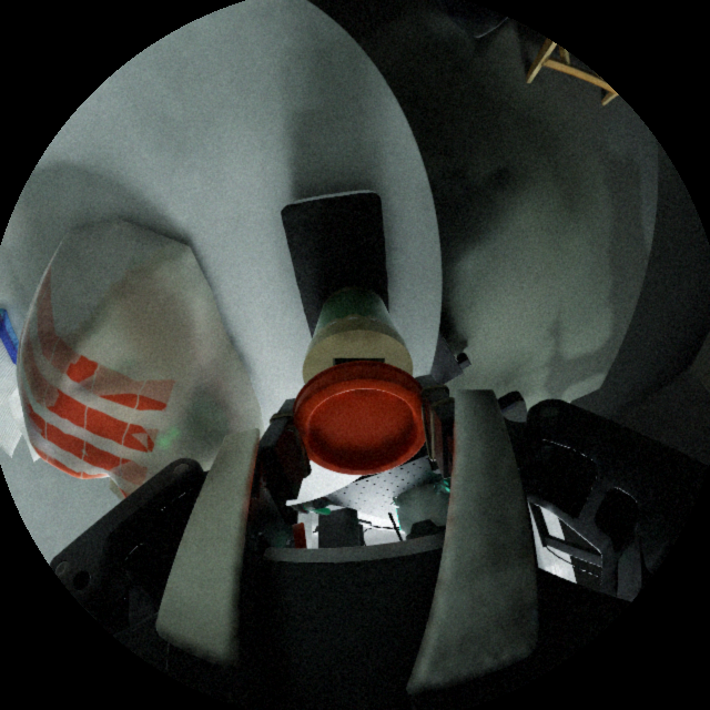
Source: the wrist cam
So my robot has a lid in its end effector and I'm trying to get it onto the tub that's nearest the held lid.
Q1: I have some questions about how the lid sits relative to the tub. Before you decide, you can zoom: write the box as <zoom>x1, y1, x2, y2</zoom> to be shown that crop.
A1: <zoom>270, 310, 460, 500</zoom>
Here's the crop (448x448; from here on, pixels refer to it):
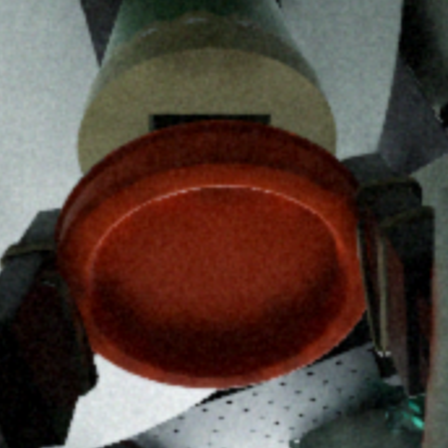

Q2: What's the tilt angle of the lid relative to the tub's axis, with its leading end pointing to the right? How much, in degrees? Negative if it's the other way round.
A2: 0.0

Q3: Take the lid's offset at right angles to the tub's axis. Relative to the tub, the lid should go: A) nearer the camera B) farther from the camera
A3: A

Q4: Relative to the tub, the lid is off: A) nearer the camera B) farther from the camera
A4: B
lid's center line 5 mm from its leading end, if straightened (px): (218, 288)
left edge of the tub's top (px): (78, 168)

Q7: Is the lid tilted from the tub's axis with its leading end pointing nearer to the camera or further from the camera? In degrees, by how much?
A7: further, 12.7°

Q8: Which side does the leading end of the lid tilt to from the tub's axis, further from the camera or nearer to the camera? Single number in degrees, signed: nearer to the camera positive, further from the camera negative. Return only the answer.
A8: -12.7
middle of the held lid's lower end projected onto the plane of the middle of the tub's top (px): (208, 174)
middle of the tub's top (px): (208, 158)
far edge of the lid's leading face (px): (224, 363)
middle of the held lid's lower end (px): (216, 262)
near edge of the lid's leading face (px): (204, 119)
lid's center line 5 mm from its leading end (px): (217, 284)
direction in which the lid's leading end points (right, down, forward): [-0.03, -0.45, 0.89]
